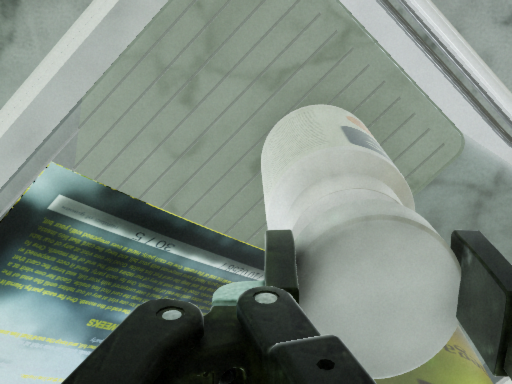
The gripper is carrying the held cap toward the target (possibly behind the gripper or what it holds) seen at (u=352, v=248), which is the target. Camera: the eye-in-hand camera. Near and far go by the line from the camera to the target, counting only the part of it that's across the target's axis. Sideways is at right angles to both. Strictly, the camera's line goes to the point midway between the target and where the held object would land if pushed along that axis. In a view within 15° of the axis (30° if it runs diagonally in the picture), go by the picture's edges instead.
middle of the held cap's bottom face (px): [365, 277]
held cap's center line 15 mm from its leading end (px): [375, 300]
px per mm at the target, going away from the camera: 2.8
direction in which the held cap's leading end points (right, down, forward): [0.00, -0.26, 0.97]
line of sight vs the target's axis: 28 degrees
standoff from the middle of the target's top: 18.8 mm
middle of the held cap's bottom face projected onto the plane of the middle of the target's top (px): [353, 248]
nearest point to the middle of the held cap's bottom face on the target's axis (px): [364, 278]

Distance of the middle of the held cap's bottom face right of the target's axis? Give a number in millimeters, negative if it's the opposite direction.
+0.4

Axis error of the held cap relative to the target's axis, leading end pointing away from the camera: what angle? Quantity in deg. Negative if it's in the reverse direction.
+6

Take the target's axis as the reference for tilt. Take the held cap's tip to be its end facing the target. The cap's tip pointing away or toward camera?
away
